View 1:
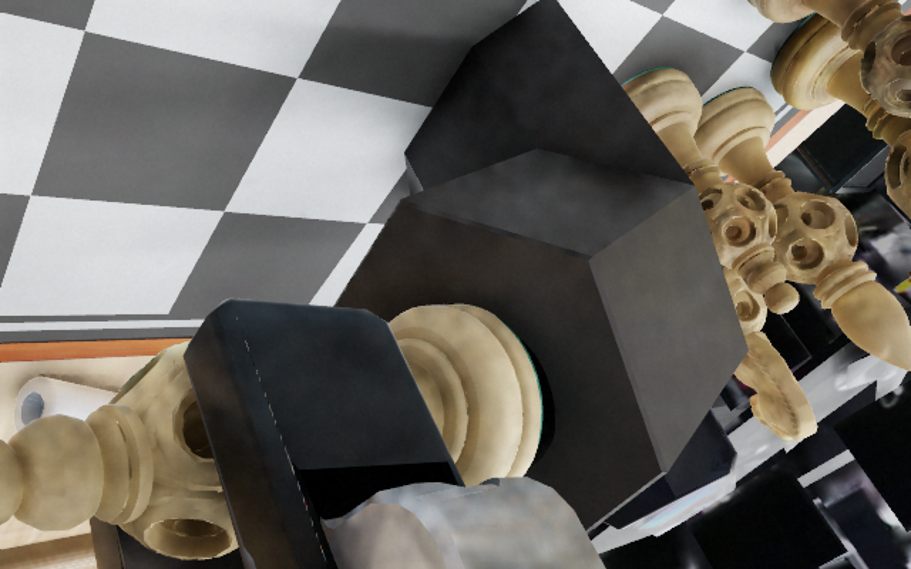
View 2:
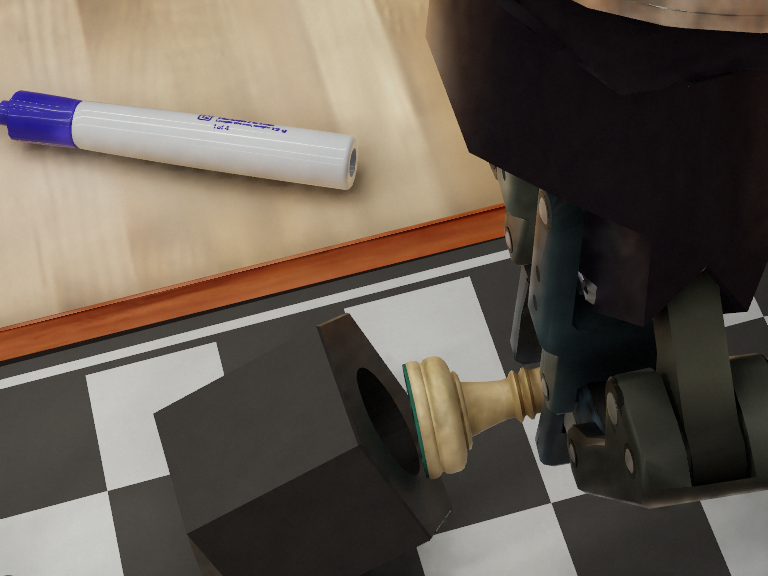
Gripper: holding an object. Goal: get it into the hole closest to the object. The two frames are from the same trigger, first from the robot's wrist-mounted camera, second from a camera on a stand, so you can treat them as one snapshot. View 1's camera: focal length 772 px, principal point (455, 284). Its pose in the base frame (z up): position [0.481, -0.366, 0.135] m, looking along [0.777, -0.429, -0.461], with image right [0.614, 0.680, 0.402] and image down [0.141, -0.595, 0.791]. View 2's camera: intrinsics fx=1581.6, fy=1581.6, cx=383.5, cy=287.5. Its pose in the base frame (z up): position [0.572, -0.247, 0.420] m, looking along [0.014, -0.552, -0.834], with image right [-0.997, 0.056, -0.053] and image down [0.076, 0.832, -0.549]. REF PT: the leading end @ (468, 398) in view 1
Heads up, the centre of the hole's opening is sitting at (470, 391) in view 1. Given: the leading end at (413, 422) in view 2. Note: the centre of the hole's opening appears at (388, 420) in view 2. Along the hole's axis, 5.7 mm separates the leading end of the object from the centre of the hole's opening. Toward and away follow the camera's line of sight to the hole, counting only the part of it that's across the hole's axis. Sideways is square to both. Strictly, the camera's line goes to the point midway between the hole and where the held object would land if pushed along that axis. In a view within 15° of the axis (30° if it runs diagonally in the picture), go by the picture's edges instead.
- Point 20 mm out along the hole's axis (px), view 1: (391, 453)
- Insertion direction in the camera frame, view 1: [0.55, -0.31, 0.78]
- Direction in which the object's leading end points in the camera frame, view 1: [0.67, 0.00, 0.74]
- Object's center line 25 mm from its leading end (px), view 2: (518, 398)
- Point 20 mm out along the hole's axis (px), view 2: (463, 381)
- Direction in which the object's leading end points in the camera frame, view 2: [-0.97, 0.23, 0.00]
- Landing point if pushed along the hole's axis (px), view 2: (391, 433)
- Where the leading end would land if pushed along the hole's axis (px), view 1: (488, 382)

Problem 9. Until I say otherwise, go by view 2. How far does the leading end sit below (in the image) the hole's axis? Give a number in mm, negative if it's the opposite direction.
3.0

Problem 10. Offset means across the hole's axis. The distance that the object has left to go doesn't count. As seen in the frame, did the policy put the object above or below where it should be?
Below

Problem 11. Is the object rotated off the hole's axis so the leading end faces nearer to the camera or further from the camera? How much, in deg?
Nearer, 13°

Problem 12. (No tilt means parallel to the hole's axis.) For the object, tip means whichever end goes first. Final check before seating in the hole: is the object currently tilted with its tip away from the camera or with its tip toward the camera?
It is tilted with its tip 13° toward the camera.

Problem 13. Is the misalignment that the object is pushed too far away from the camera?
No

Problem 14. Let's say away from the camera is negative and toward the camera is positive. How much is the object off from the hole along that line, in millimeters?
+2.8 mm
